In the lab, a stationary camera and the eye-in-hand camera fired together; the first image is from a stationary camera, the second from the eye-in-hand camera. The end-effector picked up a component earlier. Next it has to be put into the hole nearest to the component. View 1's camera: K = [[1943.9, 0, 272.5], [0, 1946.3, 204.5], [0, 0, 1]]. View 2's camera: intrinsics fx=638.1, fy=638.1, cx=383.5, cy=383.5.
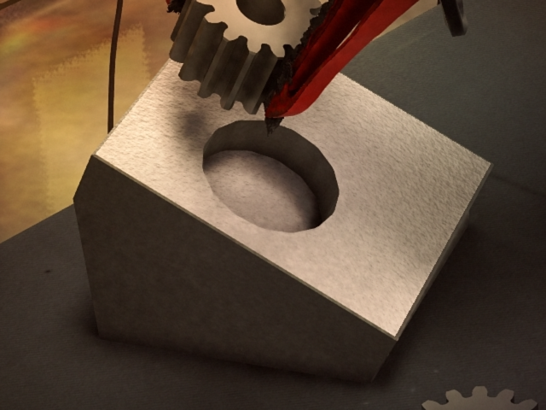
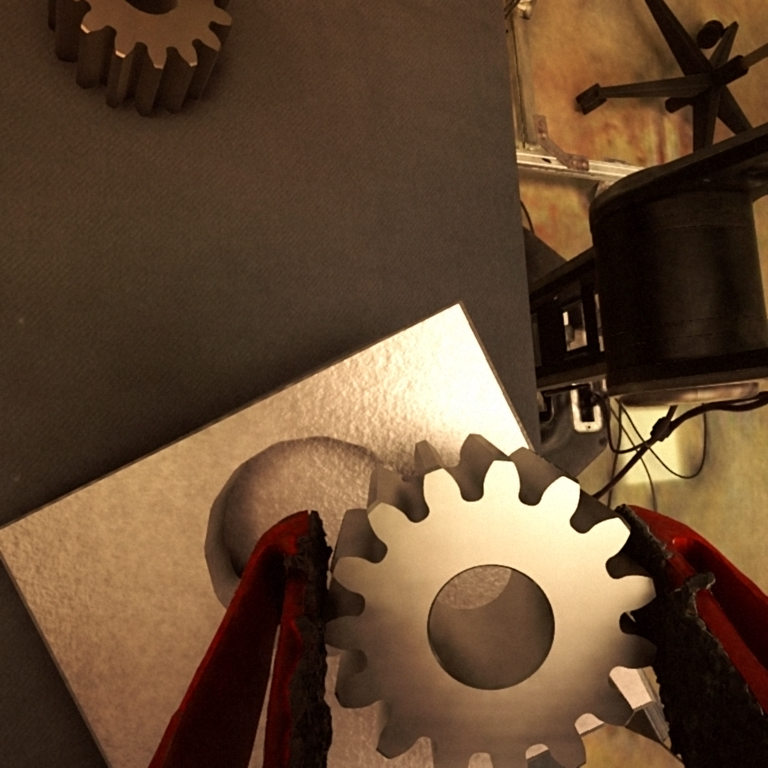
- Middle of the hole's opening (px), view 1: (271, 174)
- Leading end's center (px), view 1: (234, 63)
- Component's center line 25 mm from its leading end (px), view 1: (260, 6)
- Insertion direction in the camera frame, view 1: [-0.33, 0.62, 0.71]
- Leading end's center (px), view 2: (465, 562)
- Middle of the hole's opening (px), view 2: (315, 547)
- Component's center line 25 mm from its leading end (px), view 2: (490, 626)
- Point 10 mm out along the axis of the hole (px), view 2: (309, 562)
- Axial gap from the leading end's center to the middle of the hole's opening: 25.4 mm
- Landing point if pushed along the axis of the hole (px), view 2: (450, 522)
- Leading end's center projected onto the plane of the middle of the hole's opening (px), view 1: (208, 117)
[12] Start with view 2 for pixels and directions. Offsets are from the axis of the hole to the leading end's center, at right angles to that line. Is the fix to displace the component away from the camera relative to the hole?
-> Yes
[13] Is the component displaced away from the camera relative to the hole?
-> No
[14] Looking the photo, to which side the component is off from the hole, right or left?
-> Right
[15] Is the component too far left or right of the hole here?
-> right
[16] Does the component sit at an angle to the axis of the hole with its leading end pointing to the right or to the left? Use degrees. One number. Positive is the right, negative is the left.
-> -0.5
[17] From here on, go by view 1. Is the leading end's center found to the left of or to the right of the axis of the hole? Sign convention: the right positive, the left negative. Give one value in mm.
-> -25.7
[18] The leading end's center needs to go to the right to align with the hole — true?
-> Yes
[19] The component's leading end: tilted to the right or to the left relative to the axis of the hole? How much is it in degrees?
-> Right, 0.3°
